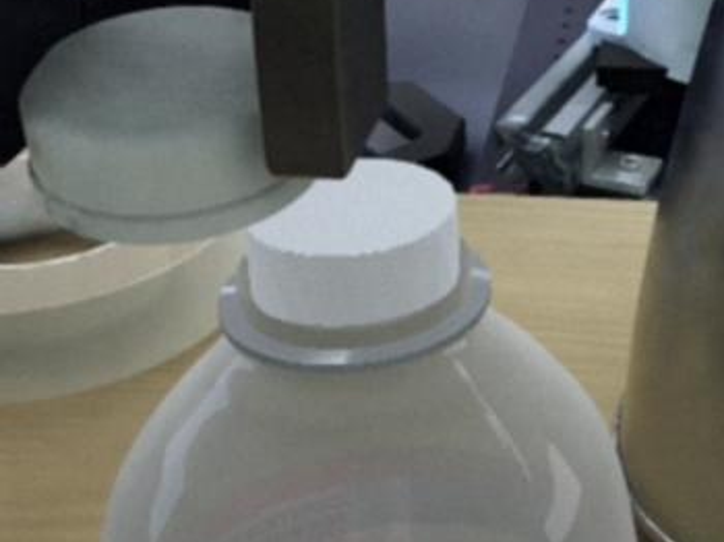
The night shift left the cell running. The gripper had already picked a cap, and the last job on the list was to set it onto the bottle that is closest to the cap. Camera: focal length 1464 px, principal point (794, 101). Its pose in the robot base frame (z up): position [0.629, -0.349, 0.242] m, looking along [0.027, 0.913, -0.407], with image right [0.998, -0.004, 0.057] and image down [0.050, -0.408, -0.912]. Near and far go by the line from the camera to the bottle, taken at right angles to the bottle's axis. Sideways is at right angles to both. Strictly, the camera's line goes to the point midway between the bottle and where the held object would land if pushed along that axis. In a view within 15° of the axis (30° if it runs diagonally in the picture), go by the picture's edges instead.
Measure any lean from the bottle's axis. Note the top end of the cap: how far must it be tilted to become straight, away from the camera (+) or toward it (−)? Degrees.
8°
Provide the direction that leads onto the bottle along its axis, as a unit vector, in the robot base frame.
[0.00, 0.00, -1.00]
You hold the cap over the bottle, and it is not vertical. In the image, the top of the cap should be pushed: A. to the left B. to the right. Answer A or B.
B
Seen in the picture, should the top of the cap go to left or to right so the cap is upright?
right
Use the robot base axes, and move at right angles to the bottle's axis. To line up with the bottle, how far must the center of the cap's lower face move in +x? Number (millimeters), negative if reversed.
+15.0
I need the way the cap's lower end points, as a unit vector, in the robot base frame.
[-0.02, 0.14, -0.99]
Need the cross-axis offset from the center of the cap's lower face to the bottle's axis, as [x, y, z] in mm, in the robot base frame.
[15.0, 5.2, 0.0]
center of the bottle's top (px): (350, 203)
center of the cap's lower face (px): (185, 162)
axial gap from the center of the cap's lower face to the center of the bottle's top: 6.7 mm
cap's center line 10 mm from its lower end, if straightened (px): (173, 73)
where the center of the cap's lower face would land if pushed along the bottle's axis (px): (192, 219)
